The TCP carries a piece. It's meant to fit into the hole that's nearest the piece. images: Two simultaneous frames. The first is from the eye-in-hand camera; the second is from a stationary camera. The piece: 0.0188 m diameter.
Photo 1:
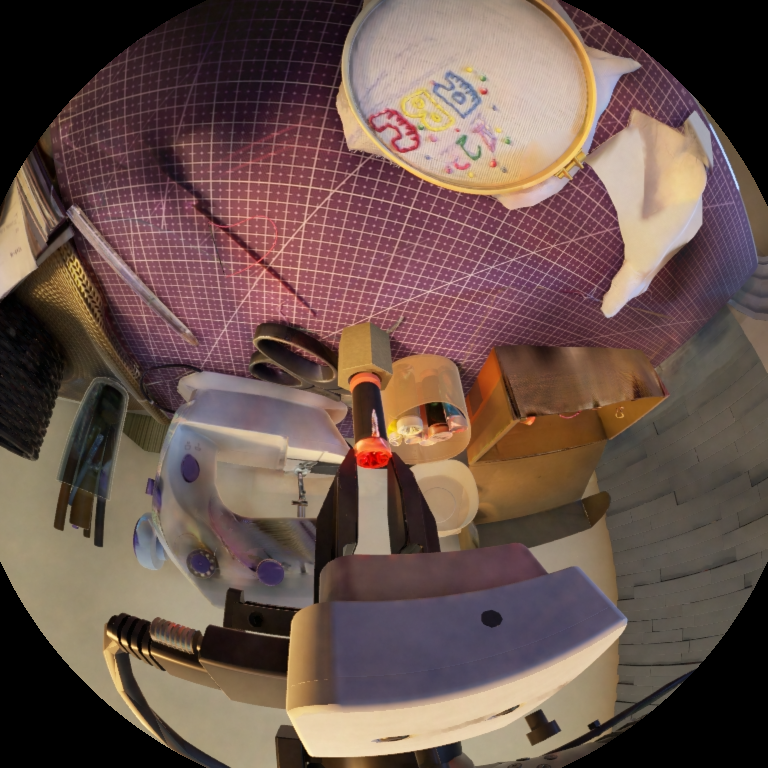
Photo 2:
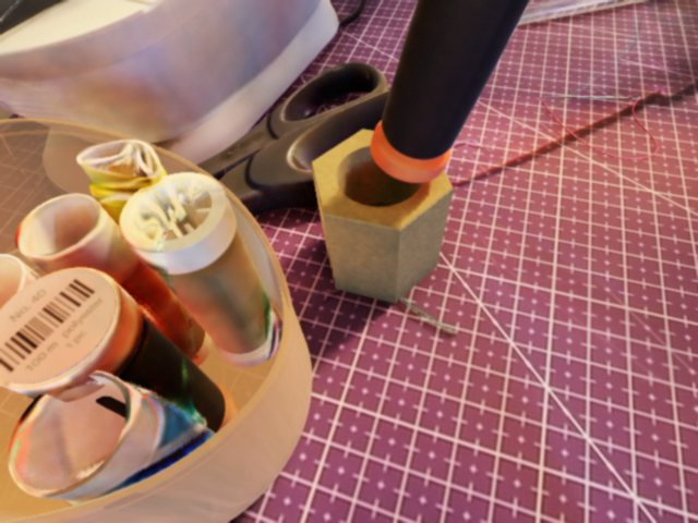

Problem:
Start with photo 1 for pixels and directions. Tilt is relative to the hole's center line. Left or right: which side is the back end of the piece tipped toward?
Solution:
Right
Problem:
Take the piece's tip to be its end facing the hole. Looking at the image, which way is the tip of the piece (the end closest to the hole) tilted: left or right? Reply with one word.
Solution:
left
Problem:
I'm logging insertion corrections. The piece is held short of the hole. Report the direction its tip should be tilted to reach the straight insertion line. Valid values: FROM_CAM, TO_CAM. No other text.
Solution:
TO_CAM
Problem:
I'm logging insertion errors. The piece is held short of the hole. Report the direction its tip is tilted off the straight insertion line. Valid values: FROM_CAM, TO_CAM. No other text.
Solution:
FROM_CAM
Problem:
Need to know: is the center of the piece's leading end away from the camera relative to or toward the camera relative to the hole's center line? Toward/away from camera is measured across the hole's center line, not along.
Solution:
toward
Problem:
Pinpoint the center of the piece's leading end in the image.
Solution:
[365, 383]
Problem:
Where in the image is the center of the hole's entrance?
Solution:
[364, 380]
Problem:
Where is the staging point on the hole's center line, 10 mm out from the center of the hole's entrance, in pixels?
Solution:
[365, 394]
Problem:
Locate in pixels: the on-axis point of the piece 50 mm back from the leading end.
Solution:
[372, 451]
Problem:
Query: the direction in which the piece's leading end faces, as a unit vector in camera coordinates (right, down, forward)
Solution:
[-0.11, -0.69, 0.72]
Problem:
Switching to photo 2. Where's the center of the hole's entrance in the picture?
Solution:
[379, 173]
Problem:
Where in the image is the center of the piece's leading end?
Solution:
[407, 153]
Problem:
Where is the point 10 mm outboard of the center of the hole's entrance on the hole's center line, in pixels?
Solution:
[379, 142]
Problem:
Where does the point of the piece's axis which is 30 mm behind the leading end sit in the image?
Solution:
[458, 31]
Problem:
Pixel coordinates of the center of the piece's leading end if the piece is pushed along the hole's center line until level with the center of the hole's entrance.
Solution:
[406, 174]
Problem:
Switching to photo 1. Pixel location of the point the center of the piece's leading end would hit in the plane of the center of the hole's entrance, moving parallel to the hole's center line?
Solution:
[364, 374]
